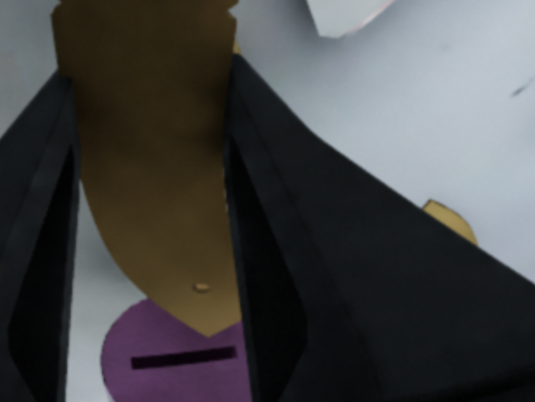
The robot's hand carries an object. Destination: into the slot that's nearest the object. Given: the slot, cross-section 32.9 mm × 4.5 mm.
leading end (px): (207, 335)
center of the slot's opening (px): (184, 358)
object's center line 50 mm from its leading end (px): (218, 246)
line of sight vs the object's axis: 24.6°
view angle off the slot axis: 21.5°
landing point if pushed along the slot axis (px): (203, 362)
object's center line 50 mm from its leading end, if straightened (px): (221, 249)
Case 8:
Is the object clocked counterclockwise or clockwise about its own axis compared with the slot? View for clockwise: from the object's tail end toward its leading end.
clockwise
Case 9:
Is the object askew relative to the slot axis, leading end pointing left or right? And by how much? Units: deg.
right, 0.9°
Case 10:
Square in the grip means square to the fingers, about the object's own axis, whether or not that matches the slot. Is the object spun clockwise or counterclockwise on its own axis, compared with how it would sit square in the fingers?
clockwise
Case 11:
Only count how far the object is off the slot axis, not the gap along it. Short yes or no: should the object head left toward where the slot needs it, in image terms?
Yes
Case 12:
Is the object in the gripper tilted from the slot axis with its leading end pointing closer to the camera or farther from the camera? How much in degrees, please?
closer, 0.8°
